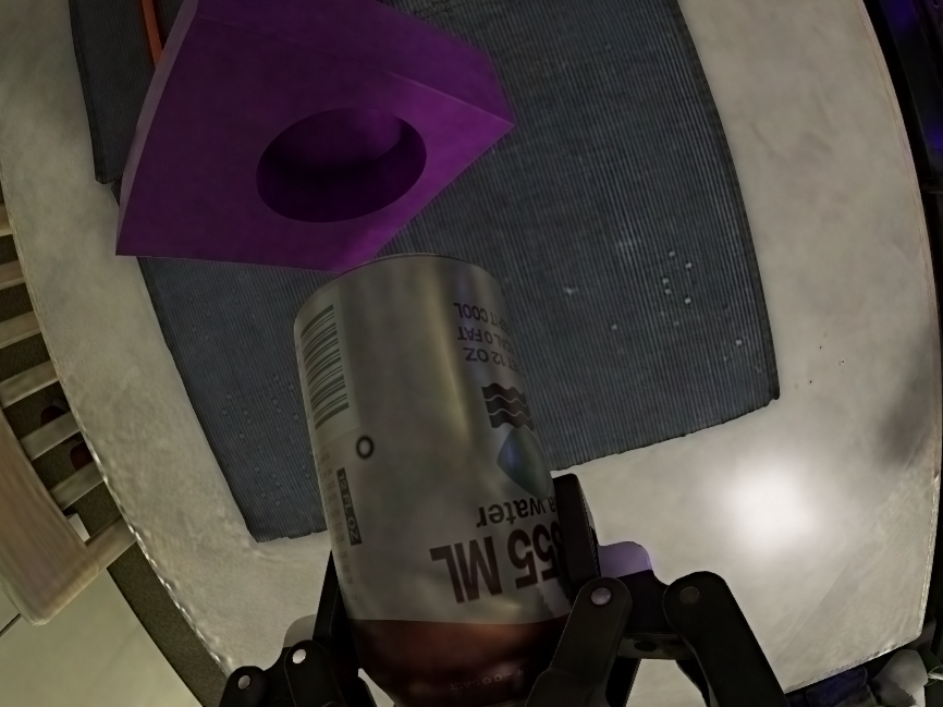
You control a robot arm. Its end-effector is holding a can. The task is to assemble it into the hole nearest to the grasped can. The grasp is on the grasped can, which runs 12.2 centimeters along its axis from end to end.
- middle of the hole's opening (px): [340, 171]
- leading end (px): [393, 298]
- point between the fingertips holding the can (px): [459, 514]
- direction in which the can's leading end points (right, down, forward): [-0.26, -0.93, 0.24]
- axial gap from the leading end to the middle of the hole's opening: 72.1 mm
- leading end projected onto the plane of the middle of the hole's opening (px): [361, 135]
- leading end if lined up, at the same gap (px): [367, 328]
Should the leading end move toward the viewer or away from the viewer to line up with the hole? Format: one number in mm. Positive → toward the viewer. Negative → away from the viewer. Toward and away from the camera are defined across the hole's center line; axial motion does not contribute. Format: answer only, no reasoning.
-18.9
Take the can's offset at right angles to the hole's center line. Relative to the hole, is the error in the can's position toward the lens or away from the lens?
Toward the lens
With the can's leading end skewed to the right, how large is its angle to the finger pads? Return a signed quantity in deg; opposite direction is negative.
0
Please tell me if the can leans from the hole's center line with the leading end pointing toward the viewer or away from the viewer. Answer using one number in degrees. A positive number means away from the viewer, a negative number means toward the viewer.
4
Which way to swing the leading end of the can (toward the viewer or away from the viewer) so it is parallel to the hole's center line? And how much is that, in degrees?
4° toward
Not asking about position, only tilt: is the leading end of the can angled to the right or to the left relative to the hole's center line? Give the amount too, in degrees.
1° right
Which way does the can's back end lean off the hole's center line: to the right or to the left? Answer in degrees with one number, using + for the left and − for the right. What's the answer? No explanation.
1
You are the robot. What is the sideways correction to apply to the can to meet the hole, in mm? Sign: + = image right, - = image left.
-10.4 mm
